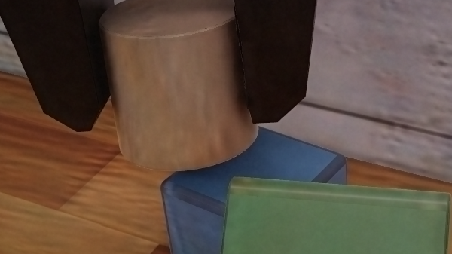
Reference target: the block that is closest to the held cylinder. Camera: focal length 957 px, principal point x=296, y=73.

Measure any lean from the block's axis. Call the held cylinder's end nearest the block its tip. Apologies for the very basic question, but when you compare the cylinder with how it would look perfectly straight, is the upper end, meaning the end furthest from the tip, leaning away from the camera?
Yes
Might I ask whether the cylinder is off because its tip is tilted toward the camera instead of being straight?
Yes
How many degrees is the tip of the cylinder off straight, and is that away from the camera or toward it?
8°, toward the camera
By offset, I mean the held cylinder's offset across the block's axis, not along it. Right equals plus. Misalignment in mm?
-12.8 mm
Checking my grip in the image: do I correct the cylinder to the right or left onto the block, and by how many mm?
Right, 12.8 mm
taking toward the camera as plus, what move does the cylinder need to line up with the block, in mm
+2.0 mm
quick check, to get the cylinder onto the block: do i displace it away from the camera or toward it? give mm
toward the camera, 2.0 mm
